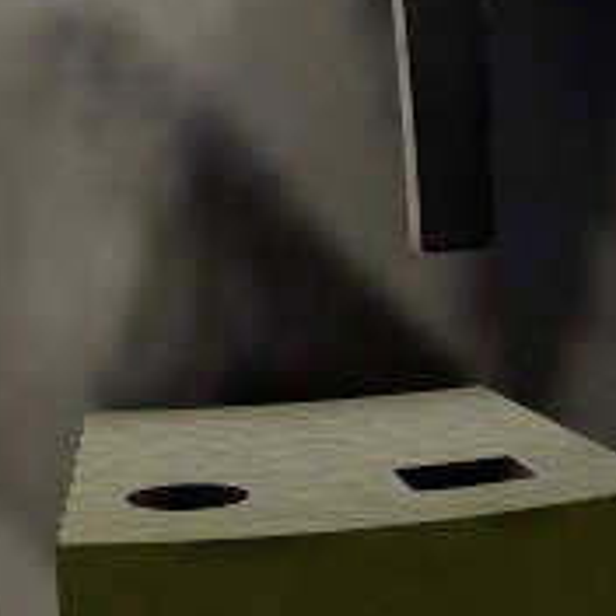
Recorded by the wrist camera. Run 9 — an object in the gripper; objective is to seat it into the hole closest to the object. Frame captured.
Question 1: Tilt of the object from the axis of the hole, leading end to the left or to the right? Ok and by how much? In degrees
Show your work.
Leading end at [452, 249]
20 mm back along its center line: [442, 79]
If it were straight, that would be at [441, 79]
The difference has a component of 1.0 px to the right
At about 8.58 px/mm, that's 1.0 / 8.58 = 0.1 mm
Its tail end leans asin(0.1 / 20) = 0° that way
So: 0°
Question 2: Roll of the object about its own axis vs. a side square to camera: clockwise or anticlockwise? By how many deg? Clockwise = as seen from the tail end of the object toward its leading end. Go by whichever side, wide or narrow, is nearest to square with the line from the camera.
11° anticlockwise
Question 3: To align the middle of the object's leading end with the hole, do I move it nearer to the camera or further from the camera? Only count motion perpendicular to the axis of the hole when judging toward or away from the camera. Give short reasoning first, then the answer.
Leading end at [452, 249], hole at [463, 473]
Gap along the axis ≈ 25.9 mm
Pushed straight in, it lands at [463, 464]
Its miss has a component of 8.9 px further from the camera
Scale that way ≈ 1.86 px/mm
Offset = 8.9 / 1.86 = 4.8 mm
So: nearer
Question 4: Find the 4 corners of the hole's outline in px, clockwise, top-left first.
[391, 469], [508, 455], [541, 476], [414, 493]
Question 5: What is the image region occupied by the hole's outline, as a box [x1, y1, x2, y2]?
[391, 455, 541, 493]
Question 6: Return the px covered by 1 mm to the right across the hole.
9.0
